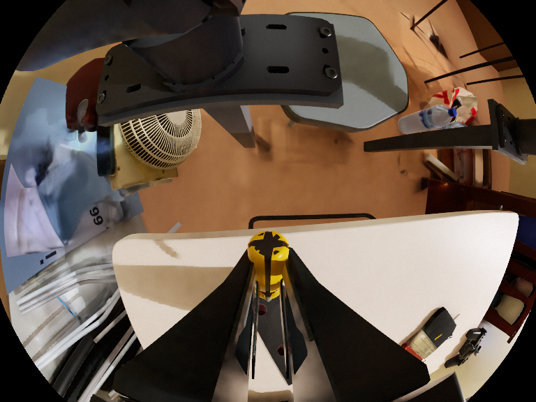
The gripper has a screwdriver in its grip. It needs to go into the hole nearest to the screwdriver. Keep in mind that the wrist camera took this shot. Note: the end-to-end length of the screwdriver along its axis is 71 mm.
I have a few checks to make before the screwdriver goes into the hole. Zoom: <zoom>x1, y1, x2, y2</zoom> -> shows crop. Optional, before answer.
<zoom>240, 250, 340, 350</zoom>
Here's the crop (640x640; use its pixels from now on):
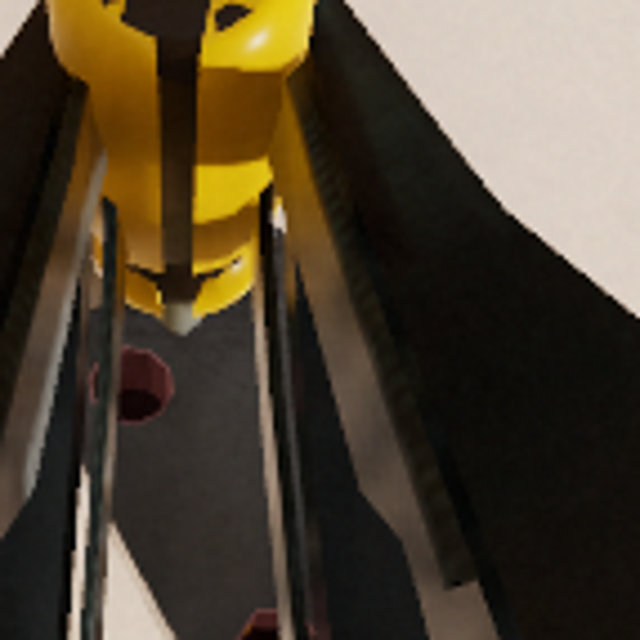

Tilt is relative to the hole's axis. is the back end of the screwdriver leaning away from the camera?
no

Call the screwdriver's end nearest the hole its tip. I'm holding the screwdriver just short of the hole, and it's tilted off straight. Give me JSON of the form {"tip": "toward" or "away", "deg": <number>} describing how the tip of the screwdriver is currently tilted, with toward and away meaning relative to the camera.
{"tip": "away", "deg": 2}

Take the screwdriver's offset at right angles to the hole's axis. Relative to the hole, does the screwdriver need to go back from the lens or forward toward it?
Forward toward the lens, 5.2 mm.

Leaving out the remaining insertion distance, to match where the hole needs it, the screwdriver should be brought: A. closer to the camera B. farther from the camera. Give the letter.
A

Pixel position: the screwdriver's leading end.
(179, 320)

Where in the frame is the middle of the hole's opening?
(130, 385)

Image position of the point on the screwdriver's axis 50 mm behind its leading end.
(176, 117)

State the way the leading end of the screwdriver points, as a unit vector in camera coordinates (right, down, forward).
[0.00, 0.73, 0.68]

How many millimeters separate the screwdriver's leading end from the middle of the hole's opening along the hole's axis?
7.4 mm

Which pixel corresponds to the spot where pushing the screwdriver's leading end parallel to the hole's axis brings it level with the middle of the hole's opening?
(179, 342)
